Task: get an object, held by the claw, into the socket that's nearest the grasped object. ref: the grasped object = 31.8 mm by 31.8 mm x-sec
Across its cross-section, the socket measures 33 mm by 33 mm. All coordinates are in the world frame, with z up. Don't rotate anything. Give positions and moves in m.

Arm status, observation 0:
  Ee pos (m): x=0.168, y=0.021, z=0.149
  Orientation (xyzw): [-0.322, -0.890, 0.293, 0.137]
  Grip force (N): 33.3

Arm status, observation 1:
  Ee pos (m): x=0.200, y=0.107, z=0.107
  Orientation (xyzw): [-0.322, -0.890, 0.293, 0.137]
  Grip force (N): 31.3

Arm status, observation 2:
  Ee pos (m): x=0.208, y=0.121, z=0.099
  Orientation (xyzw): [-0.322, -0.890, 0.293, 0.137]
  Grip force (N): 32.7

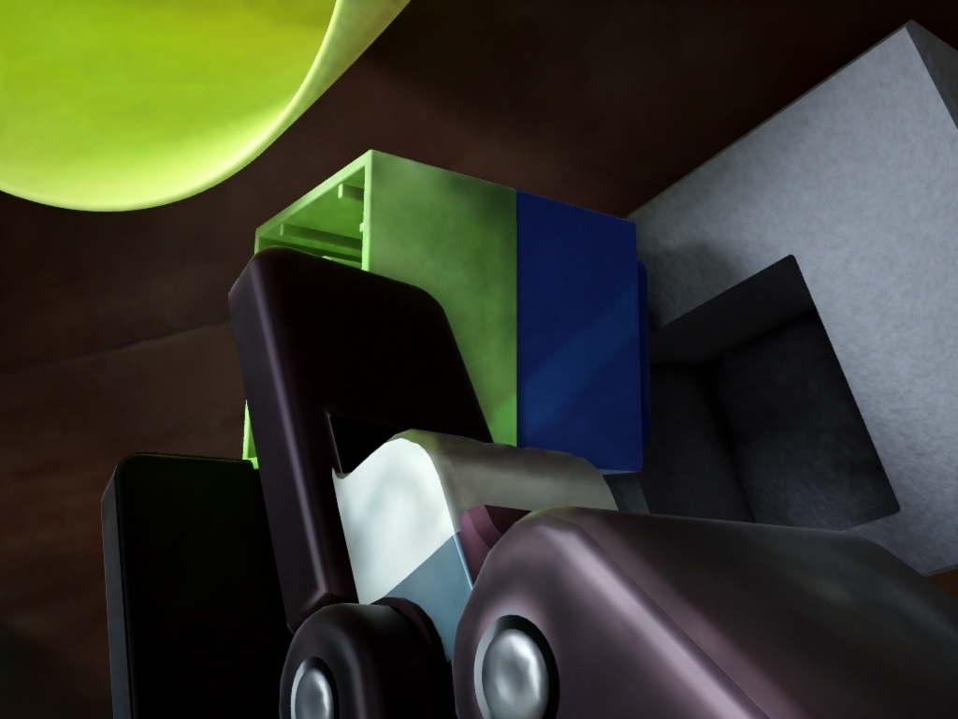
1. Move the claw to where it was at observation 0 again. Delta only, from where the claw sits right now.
x=-0.040, y=-0.100, z=0.050
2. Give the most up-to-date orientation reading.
[-0.322, -0.890, 0.293, 0.137]
